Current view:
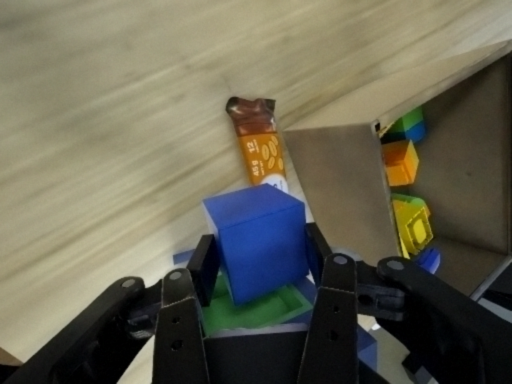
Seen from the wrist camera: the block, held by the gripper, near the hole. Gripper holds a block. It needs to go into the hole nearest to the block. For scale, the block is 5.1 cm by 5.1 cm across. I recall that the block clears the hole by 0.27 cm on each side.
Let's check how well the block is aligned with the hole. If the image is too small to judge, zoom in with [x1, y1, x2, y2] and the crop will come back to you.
[100, 94, 390, 384]
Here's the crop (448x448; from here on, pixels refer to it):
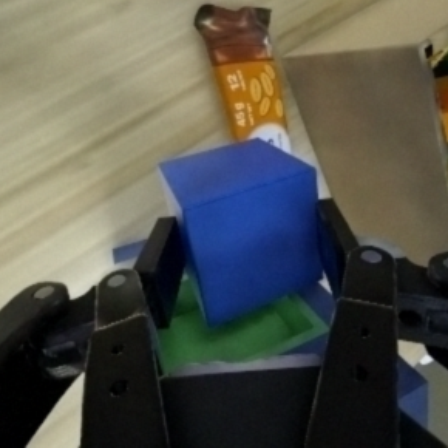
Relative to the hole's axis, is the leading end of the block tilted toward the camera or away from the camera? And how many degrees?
away, 5°
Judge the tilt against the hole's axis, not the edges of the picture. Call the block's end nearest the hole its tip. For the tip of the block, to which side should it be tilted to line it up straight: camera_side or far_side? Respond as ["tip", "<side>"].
["tip", "camera_side"]
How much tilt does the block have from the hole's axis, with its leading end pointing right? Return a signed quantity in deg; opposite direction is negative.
1
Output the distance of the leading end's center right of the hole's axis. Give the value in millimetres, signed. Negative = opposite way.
14
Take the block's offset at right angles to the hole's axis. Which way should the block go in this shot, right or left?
It should go left.
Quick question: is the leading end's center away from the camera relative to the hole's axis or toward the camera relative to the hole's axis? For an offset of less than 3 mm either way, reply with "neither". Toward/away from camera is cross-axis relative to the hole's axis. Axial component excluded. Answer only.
away
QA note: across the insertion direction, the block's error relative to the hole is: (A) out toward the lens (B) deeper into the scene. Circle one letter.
B
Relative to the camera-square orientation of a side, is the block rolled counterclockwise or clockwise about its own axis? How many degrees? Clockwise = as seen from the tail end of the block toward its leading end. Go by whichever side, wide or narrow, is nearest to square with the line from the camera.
counterclockwise, 17°
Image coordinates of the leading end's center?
[245, 267]
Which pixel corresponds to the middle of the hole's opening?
[219, 309]
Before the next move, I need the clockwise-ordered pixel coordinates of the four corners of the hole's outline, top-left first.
[142, 294], [252, 256], [315, 327], [164, 395]
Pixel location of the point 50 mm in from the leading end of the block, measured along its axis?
[229, 166]
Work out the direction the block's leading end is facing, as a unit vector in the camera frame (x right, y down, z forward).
[0.14, 0.93, 0.33]
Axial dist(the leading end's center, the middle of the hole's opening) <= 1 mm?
no
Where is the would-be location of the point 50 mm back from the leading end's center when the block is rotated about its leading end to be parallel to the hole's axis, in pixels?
[231, 163]
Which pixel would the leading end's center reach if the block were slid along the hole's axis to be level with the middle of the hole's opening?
[247, 281]
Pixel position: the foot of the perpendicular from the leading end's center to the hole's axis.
[216, 293]
